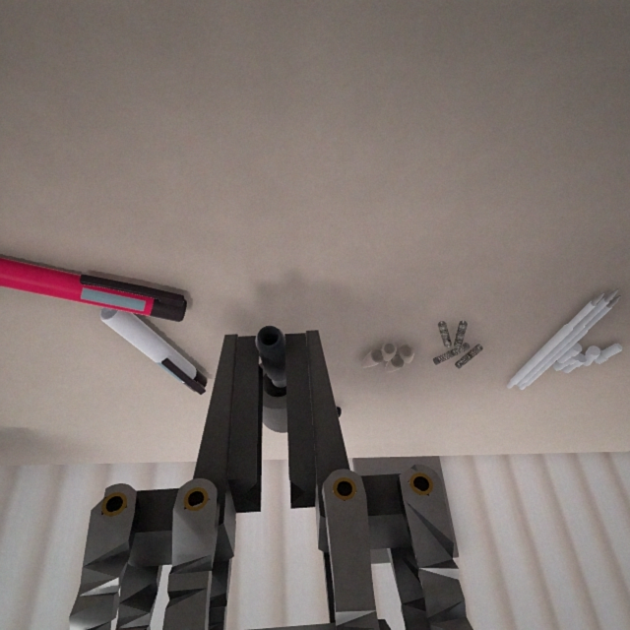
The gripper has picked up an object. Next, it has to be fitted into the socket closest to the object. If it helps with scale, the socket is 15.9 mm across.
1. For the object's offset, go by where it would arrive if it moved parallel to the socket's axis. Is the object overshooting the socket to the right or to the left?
right
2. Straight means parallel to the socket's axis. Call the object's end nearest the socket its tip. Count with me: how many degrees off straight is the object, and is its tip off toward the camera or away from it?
9 degrees, away from the camera.
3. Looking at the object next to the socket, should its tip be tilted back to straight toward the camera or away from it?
Its tip should be tilted back toward the camera.
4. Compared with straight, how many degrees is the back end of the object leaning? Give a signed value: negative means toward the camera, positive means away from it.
-9°
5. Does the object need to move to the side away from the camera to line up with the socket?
Yes
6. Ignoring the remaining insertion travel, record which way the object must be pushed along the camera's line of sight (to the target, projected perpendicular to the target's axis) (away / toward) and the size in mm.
Away, 9.5 mm
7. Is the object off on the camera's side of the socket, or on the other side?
the camera's side
